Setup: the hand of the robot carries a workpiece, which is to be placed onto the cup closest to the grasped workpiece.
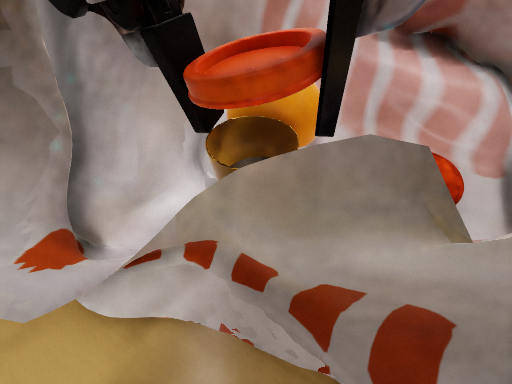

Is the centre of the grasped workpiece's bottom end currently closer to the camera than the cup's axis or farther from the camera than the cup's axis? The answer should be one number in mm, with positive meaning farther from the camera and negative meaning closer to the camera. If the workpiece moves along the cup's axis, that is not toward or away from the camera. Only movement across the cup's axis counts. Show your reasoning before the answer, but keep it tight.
Leading end at (254, 75), cup at (251, 137)
Gap along the axis ≈ 24.2 mm
Pushed straight on, it lands at (256, 133)
Its miss has a component of 4.7 px farther from the camera
Scale that way ≈ 1.15 px/mm
Offset = 4.7 / 1.15 = 4.1 mm
=> 4.1
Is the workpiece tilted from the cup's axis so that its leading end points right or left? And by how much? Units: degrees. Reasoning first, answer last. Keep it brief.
Leading end at (254, 75)
10 mm back along its center line: (248, 41)
If it were straight, that would be at (253, 40)
The difference has a component of 5.4 px left
At about 2.98 px/mm, that's 5.4 / 2.98 = 1.8 mm
Its back end leans asin(1.8 / 10) = 10° that way, so its leading end points right
=> 10 degrees right
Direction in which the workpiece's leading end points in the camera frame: [0.21, 0.60, 0.77]
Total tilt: 10 degrees
